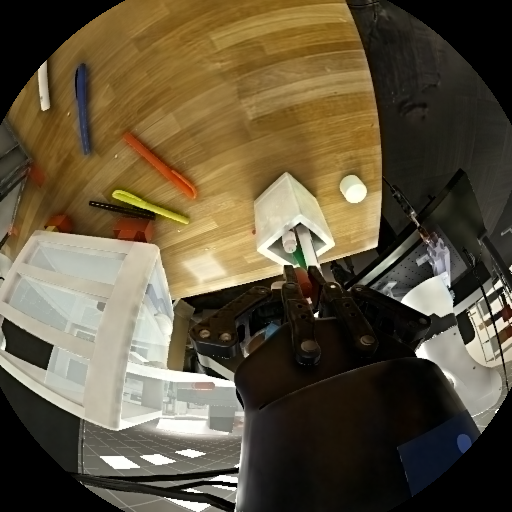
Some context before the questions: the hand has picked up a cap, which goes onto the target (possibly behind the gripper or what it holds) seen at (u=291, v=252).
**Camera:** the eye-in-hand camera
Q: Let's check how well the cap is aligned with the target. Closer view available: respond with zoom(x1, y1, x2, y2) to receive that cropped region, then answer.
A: zoom(230, 220, 330, 320)
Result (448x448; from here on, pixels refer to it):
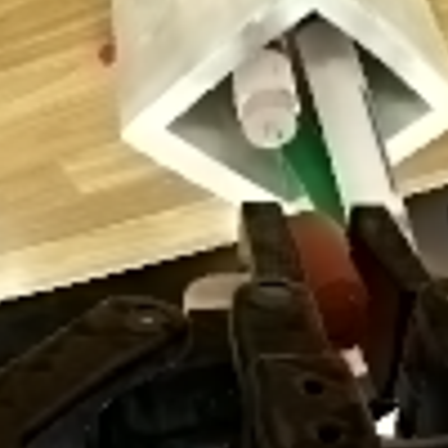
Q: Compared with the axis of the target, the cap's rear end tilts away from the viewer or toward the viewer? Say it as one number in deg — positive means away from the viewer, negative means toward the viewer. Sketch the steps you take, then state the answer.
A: If it were straight, the cap would be seen about 56° from end-on
It's seen about 24° from end-on
Its rear end leans 56 - 24 = 32° toward the viewer, so its leading end points away from the viewer
Final answer: -32
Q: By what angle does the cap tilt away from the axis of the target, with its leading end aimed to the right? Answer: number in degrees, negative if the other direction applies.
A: -5
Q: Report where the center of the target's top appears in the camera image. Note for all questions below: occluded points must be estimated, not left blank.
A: (273, 144)
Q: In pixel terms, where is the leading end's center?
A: (305, 246)
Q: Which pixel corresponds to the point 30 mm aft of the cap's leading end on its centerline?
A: (333, 310)
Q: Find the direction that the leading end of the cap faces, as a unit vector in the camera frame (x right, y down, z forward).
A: [0.04, -0.28, 0.96]
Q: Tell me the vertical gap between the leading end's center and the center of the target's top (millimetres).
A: 26.7 mm
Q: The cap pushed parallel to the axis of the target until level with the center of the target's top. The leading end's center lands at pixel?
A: (286, 148)
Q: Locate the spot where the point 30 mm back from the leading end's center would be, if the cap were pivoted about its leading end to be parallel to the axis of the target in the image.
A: (329, 377)
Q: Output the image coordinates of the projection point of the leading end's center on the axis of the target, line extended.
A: (292, 242)
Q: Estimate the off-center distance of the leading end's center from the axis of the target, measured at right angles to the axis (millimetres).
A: 3.5 mm
